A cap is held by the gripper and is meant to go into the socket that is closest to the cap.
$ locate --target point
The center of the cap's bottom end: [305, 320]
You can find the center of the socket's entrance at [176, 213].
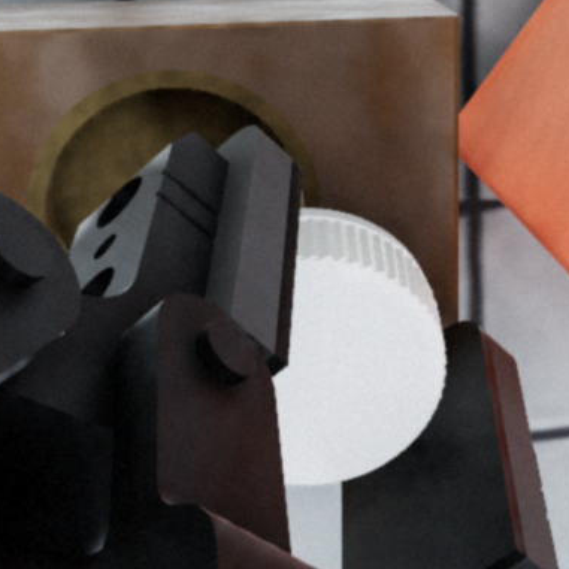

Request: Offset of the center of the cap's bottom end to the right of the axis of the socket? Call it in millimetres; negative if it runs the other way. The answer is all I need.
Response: 13.8
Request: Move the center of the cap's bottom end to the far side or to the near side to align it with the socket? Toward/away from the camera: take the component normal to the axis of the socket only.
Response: near side
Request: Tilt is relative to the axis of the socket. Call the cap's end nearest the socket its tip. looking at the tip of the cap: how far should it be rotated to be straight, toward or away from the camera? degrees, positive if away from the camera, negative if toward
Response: +11°
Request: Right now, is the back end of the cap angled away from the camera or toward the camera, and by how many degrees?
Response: Away from the camera, 11 degrees
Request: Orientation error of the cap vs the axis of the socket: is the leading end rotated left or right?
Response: right
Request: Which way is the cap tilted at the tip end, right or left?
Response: Right
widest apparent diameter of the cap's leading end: 258 px
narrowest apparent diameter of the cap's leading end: 217 px
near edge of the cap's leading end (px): [296, 206]
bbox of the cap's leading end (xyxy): [175, 206, 433, 425]
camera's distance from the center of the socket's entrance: 15.2 cm
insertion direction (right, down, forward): [-0.14, -0.28, 0.95]
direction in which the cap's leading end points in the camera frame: [-0.10, -0.46, 0.88]
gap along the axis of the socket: 13.8 mm
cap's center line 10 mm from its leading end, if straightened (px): [313, 354]
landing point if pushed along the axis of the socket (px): [296, 280]
